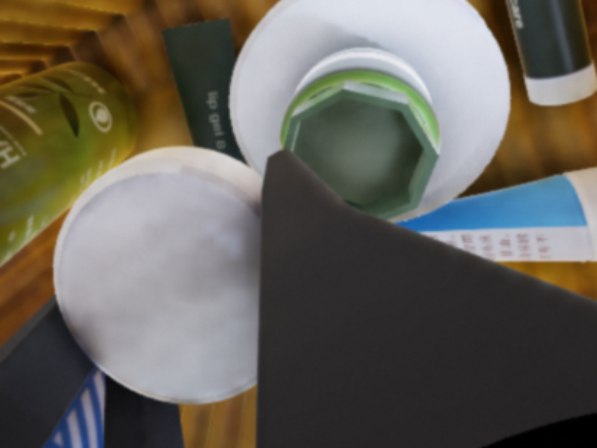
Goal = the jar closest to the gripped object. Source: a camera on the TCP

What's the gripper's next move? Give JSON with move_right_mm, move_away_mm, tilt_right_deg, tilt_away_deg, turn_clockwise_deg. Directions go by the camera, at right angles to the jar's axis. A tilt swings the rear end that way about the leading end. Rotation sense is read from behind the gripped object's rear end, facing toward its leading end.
{"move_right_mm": 18.0, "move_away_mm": -10.4, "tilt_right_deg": -3, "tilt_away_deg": 15, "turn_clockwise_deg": 0}
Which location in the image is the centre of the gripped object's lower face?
(187, 258)
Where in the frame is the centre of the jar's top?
(354, 163)
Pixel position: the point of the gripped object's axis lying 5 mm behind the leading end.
(178, 273)
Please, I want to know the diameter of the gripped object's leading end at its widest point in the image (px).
232 px
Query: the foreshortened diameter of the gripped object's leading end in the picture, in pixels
208 px
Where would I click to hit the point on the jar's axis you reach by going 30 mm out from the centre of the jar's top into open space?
(339, 263)
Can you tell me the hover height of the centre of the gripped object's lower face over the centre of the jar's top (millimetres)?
29 mm
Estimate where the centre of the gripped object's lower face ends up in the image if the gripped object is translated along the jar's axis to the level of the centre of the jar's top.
(241, 173)
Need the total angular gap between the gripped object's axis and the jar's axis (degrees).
15.3 deg
